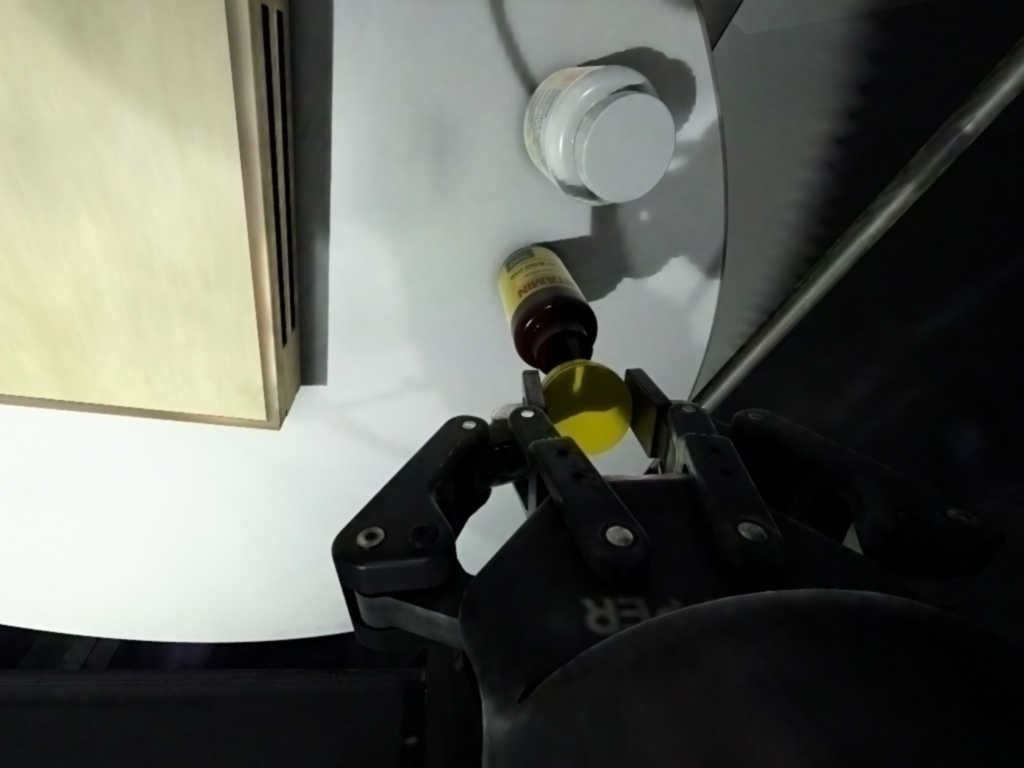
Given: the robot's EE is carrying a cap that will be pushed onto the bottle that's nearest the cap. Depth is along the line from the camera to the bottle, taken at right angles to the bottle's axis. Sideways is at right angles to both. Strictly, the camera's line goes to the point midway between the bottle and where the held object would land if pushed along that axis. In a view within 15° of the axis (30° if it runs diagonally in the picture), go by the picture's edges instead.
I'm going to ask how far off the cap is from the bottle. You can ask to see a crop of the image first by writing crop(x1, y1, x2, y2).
crop(430, 280, 630, 480)
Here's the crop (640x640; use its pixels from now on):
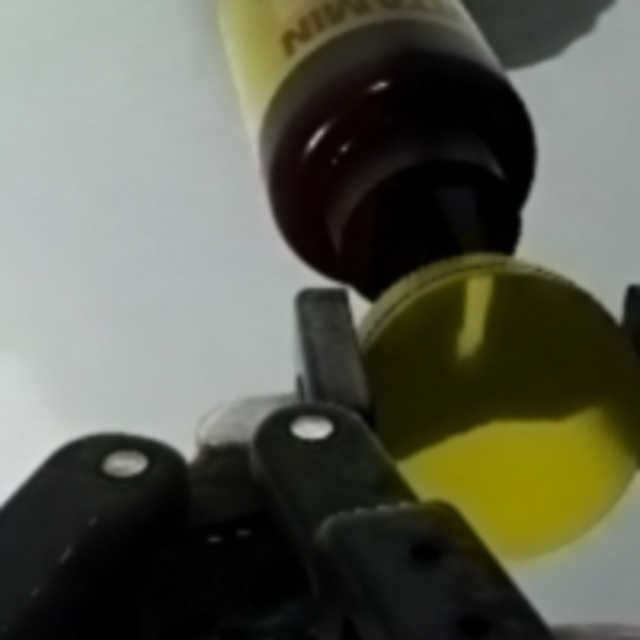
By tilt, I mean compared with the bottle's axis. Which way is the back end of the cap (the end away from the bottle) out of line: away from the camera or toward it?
Toward it
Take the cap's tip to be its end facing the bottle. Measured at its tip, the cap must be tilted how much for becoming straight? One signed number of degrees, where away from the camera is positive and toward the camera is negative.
-28°
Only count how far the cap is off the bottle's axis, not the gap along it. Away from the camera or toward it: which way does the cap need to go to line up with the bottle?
away
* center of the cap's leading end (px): (479, 395)
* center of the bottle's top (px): (431, 240)
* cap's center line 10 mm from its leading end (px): (493, 413)
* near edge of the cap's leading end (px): (417, 268)
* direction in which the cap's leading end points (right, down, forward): [-0.02, -0.19, 0.98]
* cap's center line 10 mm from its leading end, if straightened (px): (499, 443)
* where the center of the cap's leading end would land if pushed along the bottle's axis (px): (402, 211)
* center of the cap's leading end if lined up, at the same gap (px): (512, 425)
